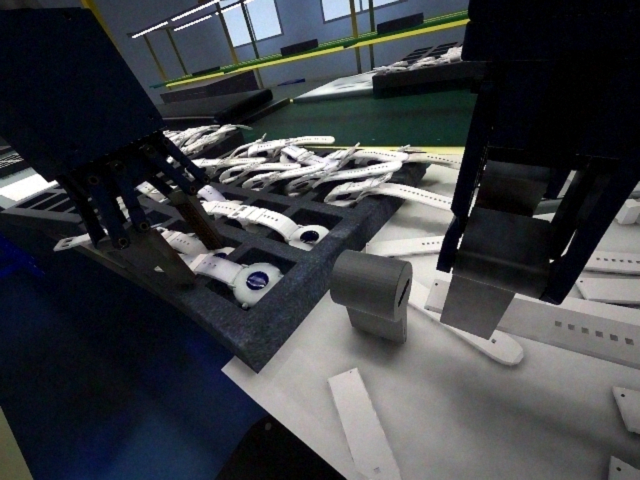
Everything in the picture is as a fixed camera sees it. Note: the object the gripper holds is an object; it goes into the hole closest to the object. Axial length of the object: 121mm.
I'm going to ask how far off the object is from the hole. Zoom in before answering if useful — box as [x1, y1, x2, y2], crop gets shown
[330, 140, 630, 440]
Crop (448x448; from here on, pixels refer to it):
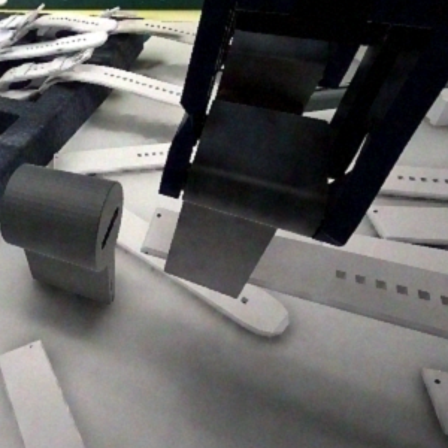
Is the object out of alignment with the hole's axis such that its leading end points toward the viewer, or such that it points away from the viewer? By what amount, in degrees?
1° away
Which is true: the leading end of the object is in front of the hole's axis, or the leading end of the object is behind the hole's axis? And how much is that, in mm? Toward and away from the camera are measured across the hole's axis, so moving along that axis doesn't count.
Hard to tell from this view: somewhere between 20.0 mm in front and 8.0 mm in front. I'd look again from closer, or from another side.
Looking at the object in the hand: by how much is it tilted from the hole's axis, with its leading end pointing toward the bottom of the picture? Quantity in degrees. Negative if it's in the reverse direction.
-1
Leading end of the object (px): [148, 228]
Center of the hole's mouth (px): [110, 226]
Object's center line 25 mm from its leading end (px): [225, 248]
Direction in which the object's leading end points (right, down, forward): [-0.84, -0.17, 0.52]
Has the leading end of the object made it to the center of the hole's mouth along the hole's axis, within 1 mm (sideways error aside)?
No
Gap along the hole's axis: 15.8 mm
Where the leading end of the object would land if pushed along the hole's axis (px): [105, 218]
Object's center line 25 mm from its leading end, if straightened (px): [226, 247]
